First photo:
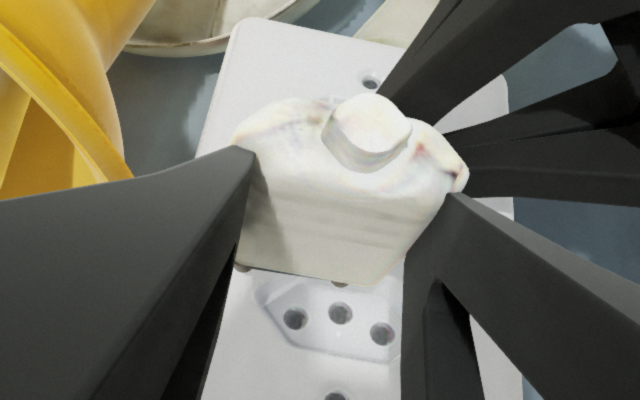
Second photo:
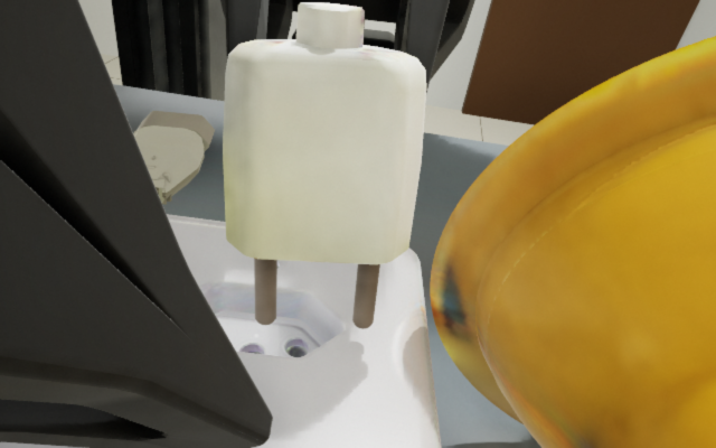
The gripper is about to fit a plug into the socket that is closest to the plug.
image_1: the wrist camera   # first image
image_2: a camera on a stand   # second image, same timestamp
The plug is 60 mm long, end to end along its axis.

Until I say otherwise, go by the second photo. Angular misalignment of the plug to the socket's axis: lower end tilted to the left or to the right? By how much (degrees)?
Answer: 3° right
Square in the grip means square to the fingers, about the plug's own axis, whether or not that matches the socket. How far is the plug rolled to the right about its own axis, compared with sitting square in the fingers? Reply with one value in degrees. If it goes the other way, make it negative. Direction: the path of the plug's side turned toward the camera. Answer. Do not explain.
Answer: 3
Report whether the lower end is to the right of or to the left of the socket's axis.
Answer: Right
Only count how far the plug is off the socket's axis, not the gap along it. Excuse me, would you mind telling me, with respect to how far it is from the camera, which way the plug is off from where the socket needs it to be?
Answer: Too near the camera
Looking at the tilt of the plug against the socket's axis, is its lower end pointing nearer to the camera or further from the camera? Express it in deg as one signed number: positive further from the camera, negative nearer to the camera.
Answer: -8
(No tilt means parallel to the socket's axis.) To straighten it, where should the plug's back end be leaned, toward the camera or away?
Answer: It should be leaned toward the camera.
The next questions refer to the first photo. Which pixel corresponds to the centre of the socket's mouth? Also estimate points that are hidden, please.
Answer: [346, 310]
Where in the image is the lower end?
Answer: [291, 271]
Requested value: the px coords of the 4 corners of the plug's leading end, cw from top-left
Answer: [234, 252], [348, 270], [347, 290], [231, 273]
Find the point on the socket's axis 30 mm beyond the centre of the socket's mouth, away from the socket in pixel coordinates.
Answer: [381, 241]
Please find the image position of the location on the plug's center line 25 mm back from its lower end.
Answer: [315, 227]
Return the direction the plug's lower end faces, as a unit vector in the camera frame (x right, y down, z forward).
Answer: [-0.20, 0.40, 0.90]
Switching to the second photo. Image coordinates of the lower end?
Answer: [314, 323]
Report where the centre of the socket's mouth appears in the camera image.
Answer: [256, 315]
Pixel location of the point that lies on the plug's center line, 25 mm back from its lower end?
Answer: [320, 214]
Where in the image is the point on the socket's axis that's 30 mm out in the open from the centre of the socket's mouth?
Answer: [260, 199]
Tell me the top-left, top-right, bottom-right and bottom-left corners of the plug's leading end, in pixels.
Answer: [257, 314], [370, 319], [372, 332], [254, 328]
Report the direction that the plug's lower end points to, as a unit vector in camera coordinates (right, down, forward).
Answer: [-0.08, 0.89, 0.46]
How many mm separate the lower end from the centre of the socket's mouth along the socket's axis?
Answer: 4.2 mm
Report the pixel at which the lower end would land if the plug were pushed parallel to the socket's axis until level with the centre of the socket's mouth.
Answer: [312, 337]
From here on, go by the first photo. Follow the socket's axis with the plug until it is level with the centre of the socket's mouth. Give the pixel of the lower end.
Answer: [288, 280]
